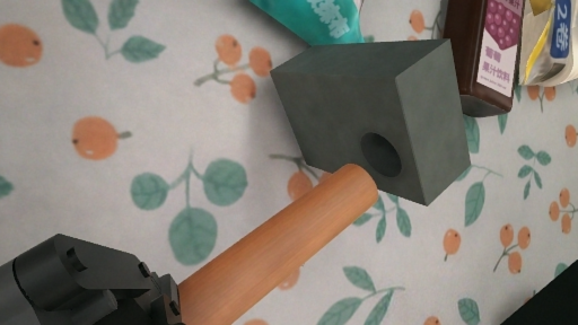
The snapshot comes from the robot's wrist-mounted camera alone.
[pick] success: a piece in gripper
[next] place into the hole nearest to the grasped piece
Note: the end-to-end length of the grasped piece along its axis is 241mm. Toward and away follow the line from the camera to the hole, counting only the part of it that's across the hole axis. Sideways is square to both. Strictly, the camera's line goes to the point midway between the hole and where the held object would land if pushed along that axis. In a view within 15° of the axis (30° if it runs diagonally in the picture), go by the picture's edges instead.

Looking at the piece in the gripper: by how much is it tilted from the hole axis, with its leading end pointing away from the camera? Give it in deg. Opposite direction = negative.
2.0
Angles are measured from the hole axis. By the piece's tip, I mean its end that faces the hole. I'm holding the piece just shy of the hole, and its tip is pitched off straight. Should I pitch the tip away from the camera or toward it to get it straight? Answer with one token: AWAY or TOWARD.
TOWARD
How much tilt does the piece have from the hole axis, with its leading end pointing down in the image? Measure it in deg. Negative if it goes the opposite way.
1.7
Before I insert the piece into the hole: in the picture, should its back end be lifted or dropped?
Dropped
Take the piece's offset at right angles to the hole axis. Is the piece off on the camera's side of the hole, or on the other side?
the other side
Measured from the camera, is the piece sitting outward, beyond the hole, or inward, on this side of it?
Outward
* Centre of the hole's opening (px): [380, 155]
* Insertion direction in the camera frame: [0.75, -0.54, 0.39]
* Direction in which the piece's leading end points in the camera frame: [0.76, -0.50, 0.42]
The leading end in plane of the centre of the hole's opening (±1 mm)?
No
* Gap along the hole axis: 15.4 mm
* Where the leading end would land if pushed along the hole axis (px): [379, 168]
